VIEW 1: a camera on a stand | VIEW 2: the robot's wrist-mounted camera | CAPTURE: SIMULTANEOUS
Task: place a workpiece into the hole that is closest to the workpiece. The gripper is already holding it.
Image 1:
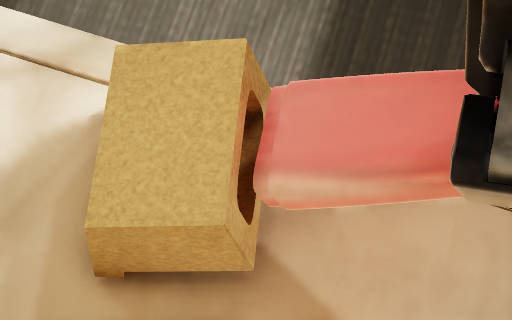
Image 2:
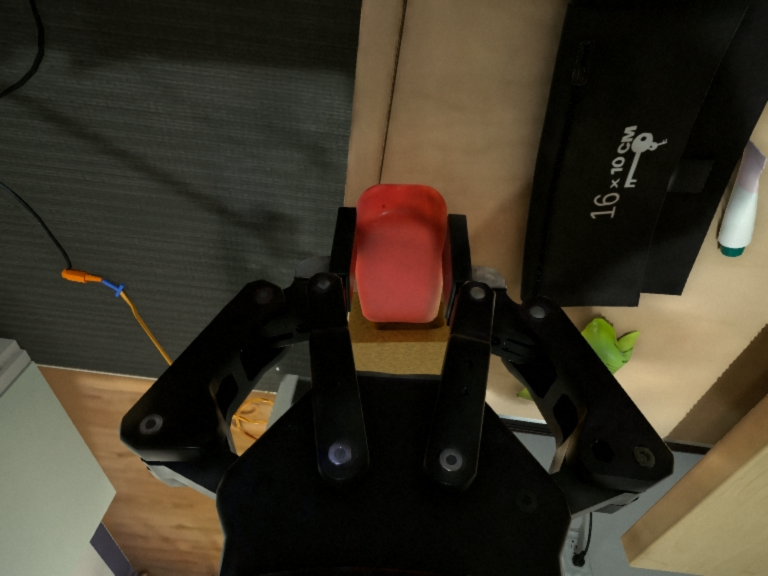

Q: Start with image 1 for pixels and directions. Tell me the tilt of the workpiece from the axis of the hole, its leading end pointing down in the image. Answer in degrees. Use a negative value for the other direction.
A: 2
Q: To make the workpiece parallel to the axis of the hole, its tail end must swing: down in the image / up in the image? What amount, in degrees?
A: 2° down
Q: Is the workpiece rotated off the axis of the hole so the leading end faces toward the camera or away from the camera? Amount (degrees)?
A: 13° away
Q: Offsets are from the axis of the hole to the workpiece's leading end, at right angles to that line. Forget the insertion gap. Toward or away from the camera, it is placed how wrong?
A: Too far away from the camera
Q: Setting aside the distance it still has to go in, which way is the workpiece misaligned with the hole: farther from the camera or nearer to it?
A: Farther
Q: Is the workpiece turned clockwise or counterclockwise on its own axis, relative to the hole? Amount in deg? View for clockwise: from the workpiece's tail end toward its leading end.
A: 0°
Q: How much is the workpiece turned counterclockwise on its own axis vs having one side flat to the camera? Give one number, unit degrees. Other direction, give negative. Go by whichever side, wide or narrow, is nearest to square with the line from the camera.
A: -30
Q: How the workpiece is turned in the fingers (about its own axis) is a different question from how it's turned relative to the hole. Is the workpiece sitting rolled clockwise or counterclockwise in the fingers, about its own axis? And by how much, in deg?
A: 1° counterclockwise
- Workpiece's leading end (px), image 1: (272, 146)
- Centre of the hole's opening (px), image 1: (250, 156)
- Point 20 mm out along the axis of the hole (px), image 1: (306, 155)
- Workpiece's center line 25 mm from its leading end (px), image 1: (337, 141)
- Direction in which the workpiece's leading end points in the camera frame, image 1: [-0.88, 0.06, 0.48]
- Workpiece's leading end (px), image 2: (400, 308)
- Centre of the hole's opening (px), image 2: (407, 314)
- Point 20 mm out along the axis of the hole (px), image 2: (405, 296)
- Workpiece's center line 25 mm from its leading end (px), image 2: (400, 292)
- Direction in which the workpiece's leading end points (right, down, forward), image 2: [0.03, 0.39, 0.92]
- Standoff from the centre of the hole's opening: 7.6 mm
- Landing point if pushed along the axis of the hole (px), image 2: (401, 315)
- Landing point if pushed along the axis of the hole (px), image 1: (251, 146)
